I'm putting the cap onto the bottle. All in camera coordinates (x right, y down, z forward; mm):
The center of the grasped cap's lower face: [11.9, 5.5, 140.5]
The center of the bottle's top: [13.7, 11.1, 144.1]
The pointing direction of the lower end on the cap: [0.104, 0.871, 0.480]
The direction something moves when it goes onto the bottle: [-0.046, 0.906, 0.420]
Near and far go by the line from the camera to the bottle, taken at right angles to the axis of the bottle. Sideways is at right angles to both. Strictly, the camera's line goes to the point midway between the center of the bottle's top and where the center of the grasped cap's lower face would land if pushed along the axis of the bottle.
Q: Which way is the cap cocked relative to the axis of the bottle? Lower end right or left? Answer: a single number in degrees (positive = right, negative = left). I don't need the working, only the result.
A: 8
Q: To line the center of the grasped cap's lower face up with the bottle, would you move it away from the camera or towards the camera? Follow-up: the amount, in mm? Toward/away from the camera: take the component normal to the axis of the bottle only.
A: 1.2 mm away
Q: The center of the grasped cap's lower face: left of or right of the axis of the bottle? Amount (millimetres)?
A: 1.9 mm left
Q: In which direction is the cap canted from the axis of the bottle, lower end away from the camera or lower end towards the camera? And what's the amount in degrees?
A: 5° away
